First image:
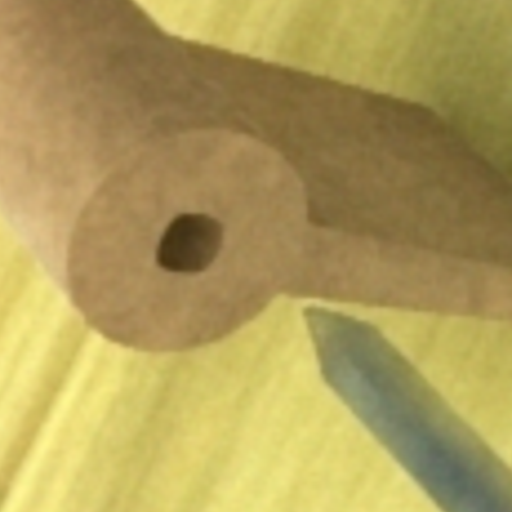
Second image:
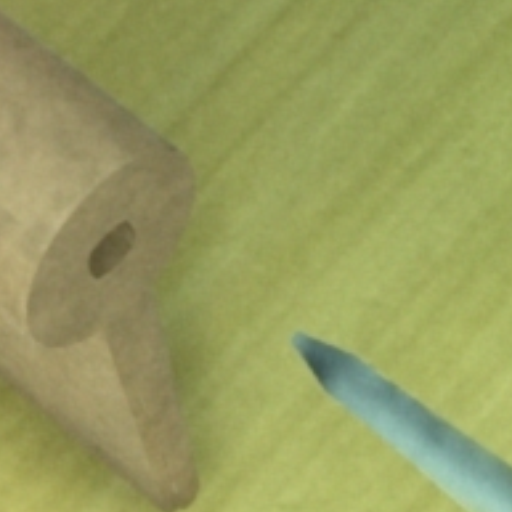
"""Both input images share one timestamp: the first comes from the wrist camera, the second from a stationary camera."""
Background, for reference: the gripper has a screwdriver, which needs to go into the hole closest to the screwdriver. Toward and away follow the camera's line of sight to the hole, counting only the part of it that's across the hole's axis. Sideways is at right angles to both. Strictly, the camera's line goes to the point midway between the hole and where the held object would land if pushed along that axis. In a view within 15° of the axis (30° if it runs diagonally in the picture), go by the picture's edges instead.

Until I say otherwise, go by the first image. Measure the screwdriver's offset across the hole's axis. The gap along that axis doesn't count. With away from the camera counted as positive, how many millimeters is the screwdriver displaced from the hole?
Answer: -2.4 mm

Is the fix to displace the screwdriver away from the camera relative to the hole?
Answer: Yes

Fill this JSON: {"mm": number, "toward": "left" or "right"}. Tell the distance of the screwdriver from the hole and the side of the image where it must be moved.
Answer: {"mm": 3.6, "toward": "left"}
